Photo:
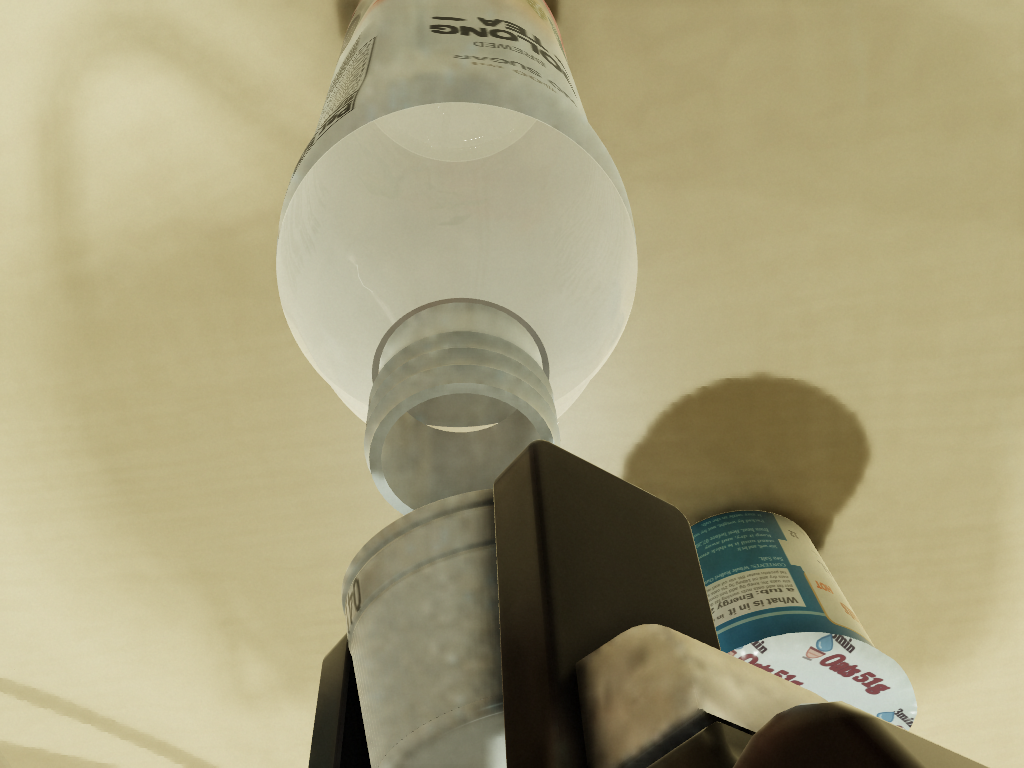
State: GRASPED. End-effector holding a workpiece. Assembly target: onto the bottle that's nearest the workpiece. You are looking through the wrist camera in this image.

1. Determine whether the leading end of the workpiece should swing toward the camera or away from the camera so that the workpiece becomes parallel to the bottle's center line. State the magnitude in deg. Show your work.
Leading end at [482, 574]
10 mm back along its center line: [498, 651]
If it were straight, that would be at [484, 640]
The difference has a component of 13.5 px away from the camera
At about 6.34 px/mm, that's 13.5 / 6.34 = 2.1 mm
Its rear end leans asin(2.1 / 10) = 12° that way, so its leading end points toward the camera
Answer: 12° away
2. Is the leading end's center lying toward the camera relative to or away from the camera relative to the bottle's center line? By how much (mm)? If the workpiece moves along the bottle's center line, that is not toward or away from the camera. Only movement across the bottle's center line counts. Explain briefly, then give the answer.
Leading end at [482, 574], bottle at [463, 460]
Gap along the axis ≈ 20.8 mm
Pushed straight on, it lands at [477, 464]
Its miss has a component of 3.8 px away from the camera
Scale that way ≈ 5.9 px/mm
Offset = 3.8 / 5.9 = 0.6 mm
Answer: 0.6 mm away
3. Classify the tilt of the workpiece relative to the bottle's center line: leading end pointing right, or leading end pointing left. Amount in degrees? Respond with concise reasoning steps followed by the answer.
Leading end at [482, 574]
10 mm back along its center line: [498, 651]
If it were straight, that would be at [484, 640]
The difference has a component of 13.8 px right
At about 9.24 px/mm, that's 13.8 / 9.24 = 1.5 mm
Its rear end leans asin(1.5 / 10) = 9° that way, so its leading end points left
Answer: 9° left
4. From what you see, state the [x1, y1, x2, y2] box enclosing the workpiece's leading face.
[341, 484, 616, 648]
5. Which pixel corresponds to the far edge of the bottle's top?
[465, 531]
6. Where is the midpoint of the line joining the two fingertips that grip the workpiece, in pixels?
[493, 582]
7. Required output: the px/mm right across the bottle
7.5
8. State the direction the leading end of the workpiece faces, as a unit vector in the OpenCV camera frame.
[-0.20, -0.70, 0.68]
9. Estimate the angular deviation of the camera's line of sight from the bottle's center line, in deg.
38
